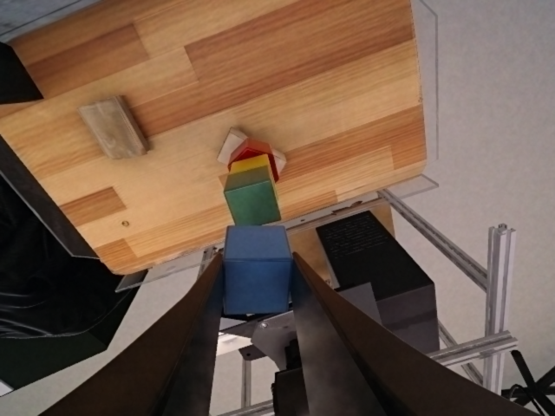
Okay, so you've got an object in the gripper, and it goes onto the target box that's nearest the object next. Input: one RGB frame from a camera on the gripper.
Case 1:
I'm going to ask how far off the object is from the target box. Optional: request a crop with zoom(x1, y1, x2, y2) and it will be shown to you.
zoom(180, 150, 370, 340)
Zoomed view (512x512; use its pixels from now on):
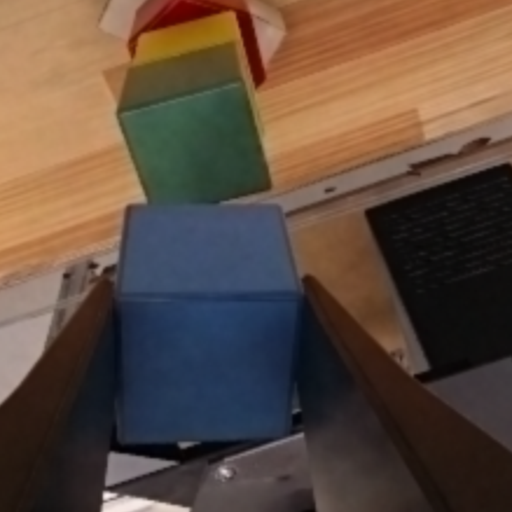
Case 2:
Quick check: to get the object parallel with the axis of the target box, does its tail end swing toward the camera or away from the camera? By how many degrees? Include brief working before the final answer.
If it were straight, the object would be seen about 35° from end-on
It's seen about 36° from end-on
Its tail end leans 36 - 35 = 1° away from the camera, so its leading end points toward the camera
So: toward, 1°
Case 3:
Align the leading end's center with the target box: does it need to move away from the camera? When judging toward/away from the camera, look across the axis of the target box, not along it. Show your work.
Leading end at (202, 271), target box at (195, 152)
Gap along the axis ≈ 32.1 mm
Pushed straight on, it lands at (200, 190)
Its miss has a component of 37.6 px away from the camera
Scale that way ≈ 3.92 px/mm
Offset = 37.6 / 3.92 = 9.6 mm
So: no
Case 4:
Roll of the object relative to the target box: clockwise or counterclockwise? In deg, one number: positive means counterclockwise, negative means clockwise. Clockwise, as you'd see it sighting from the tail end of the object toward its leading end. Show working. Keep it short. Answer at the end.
Across its leading end, its midline runs from (126, 271) to (277, 270)
Matched to the target box, that would run from (129, 289) to (275, 252)
So it's rolled about 16° clockwise
So: -16
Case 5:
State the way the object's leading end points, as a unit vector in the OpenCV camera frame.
[-0.10, -0.45, 0.89]
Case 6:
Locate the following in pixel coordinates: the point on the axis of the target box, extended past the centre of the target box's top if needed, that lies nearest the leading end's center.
(196, 228)
